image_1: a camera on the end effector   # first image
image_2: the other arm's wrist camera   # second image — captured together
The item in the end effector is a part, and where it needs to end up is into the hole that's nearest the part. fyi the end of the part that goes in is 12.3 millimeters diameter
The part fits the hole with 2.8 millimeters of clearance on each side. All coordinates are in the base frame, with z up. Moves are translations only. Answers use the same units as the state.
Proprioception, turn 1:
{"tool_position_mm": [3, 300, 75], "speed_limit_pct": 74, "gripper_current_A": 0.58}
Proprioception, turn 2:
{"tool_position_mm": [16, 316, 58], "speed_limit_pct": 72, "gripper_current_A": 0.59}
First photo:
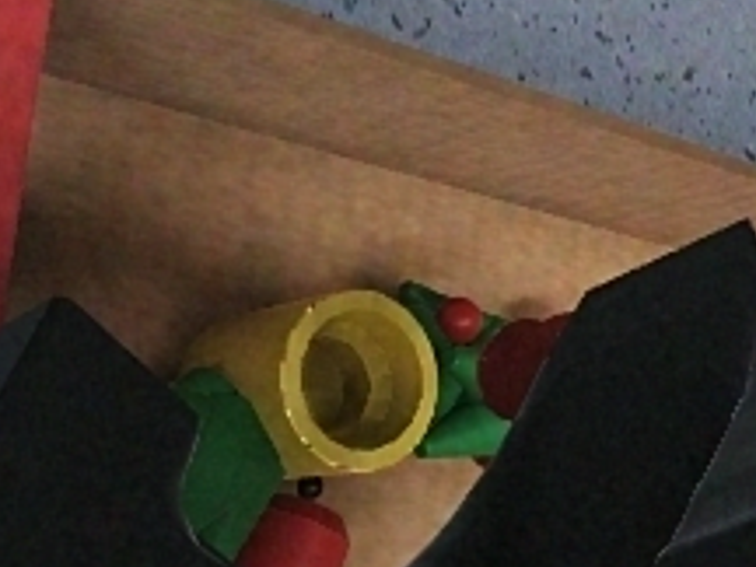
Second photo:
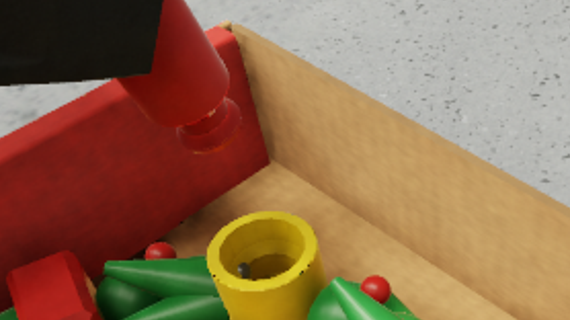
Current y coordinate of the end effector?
316

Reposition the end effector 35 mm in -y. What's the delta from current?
[0, -35, 0]

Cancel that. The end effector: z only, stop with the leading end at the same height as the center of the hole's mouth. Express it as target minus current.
[0, 0, -32]
